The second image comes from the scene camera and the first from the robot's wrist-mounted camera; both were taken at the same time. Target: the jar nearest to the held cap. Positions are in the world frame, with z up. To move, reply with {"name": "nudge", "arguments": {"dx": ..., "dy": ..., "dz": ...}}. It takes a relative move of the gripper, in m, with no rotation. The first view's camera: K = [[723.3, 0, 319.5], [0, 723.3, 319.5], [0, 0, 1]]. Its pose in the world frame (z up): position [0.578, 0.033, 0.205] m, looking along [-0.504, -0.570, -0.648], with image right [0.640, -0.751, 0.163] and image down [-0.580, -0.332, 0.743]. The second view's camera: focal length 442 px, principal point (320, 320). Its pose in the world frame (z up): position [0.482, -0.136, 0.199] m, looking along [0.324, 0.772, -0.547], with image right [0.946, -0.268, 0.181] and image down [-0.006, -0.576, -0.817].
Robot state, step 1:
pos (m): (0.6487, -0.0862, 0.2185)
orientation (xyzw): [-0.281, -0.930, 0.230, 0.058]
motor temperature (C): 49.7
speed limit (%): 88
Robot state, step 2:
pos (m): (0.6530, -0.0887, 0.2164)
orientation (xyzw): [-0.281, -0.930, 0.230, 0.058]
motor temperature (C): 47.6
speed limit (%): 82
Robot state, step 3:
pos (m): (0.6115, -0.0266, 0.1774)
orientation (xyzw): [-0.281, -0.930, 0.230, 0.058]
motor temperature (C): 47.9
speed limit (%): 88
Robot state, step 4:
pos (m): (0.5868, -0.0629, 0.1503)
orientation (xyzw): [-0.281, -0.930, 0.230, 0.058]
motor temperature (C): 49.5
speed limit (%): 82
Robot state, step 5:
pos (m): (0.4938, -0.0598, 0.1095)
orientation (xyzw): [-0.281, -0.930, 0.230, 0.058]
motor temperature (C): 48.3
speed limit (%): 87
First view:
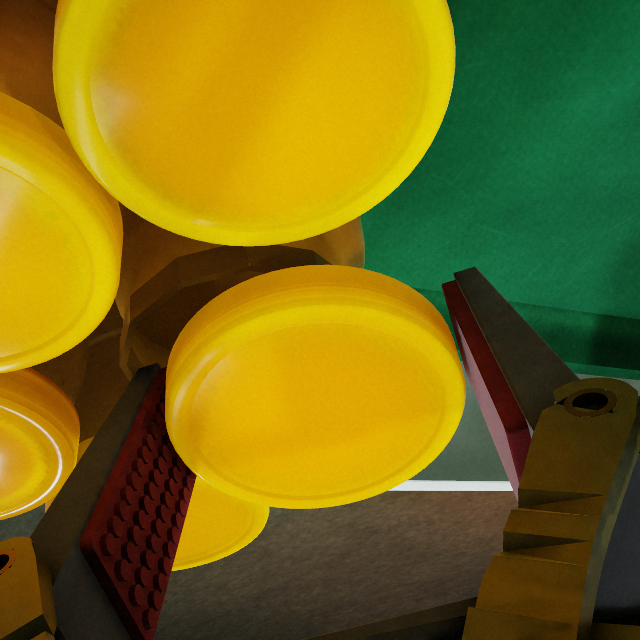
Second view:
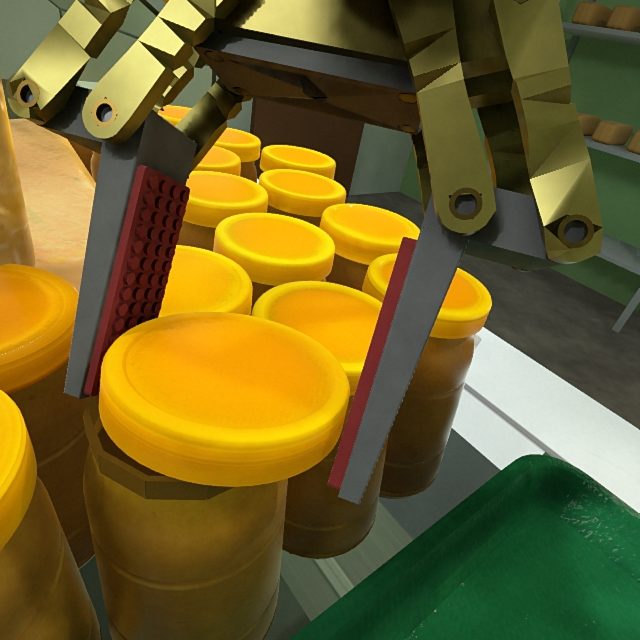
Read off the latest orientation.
[-0.281, -0.930, 0.230, 0.058]
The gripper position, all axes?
(0.4938, -0.0598, 0.1095)
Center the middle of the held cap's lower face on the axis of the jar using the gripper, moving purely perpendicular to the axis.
{"name": "nudge", "arguments": {"dx": -0.0086, "dy": 0.0091, "dz": 0.0000}}
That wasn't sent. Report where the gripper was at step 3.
(0.6115, -0.0266, 0.1774)
